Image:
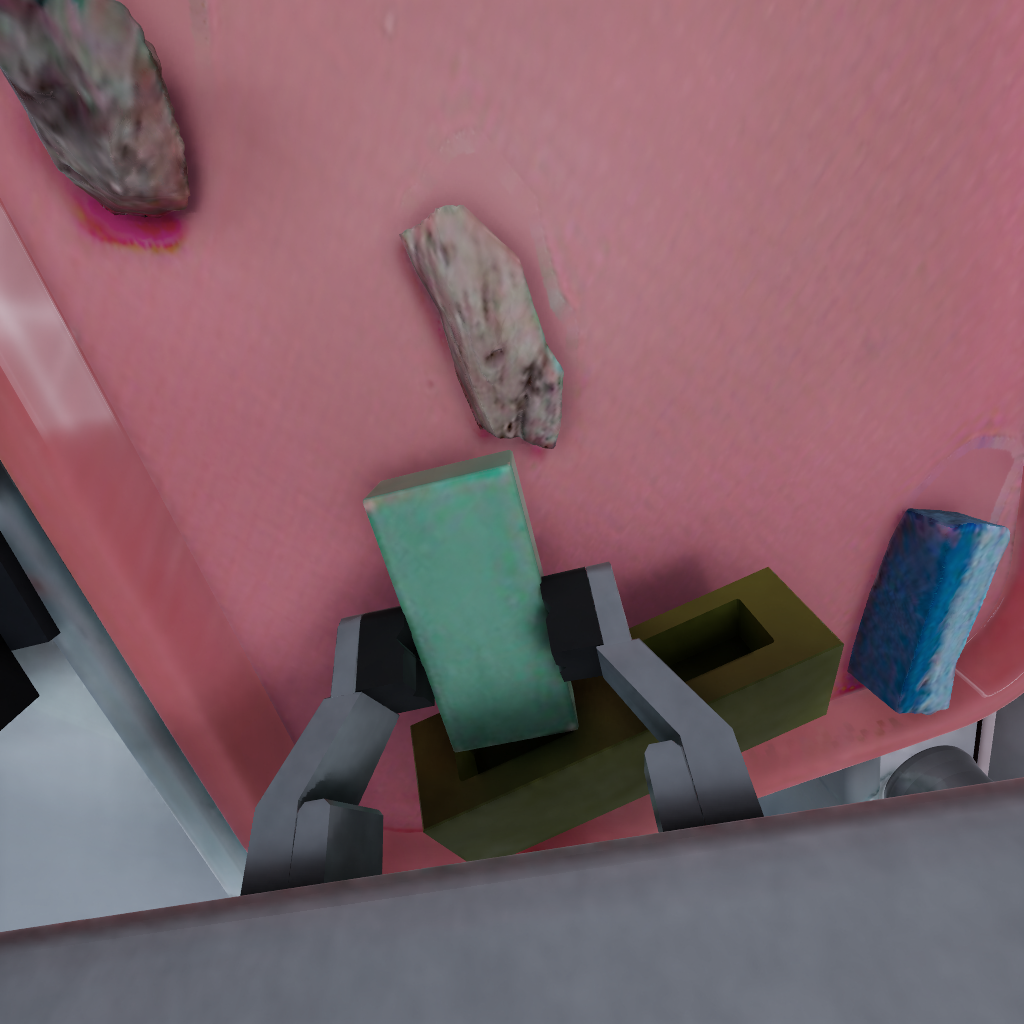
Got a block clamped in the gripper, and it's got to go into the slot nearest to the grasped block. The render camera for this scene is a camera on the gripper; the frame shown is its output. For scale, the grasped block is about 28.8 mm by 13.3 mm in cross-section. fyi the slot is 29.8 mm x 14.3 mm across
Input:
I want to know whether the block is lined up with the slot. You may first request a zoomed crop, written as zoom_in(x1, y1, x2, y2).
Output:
zoom_in(270, 330, 760, 820)
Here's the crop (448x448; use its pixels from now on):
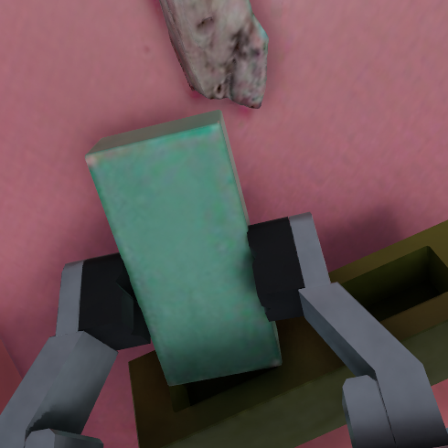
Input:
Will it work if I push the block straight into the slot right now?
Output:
No. Tilt the block's tail end 2° left and 23° down in the image, pivoting on its leading end. Turn it 11° counterclockwise, as seen from its tail end. Shift the block 3.4 mm left and 1.2 mm up in the image. Then guide it straight in.
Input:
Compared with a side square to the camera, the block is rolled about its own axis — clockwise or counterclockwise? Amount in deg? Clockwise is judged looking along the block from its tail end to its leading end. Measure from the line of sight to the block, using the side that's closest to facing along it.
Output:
clockwise, 13°
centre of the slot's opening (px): x=219, y=364
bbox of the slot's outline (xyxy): [164, 319, 279, 413]
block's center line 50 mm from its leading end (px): x=171, y=181
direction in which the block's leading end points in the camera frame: [0.24, 0.92, 0.32]
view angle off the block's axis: 49°
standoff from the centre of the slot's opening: 6.0 mm
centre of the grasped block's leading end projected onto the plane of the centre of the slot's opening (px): x=231, y=367
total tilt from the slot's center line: 23°
